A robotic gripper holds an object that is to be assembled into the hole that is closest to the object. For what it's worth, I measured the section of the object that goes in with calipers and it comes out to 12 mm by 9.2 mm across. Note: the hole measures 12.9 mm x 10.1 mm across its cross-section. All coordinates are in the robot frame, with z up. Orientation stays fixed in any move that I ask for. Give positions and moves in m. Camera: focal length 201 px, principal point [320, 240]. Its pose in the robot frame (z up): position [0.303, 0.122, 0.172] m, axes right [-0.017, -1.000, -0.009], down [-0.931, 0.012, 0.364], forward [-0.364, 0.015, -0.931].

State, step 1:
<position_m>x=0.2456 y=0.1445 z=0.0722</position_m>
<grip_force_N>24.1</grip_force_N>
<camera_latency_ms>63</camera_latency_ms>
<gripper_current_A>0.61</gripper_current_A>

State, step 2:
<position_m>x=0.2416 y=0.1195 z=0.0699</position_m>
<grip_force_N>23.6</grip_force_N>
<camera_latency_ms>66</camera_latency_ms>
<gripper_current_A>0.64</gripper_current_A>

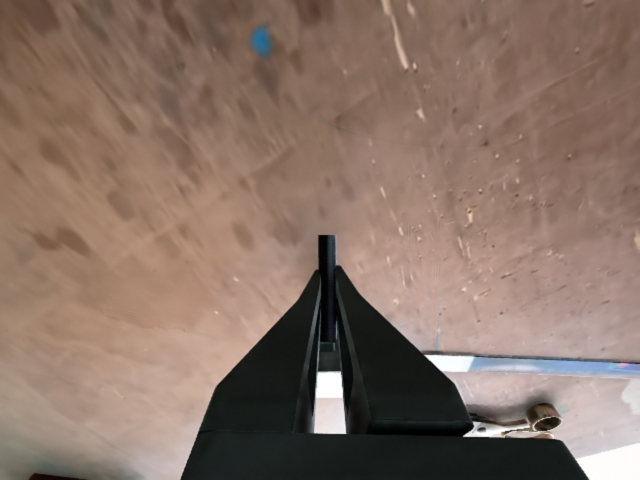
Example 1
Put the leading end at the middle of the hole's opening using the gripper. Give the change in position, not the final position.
x=-0.0037 y=0.0015 z=-0.0011
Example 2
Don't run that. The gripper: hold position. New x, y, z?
x=0.2416 y=0.1195 z=0.0699
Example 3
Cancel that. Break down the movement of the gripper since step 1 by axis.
x=-0.0040 y=-0.0250 z=-0.0023
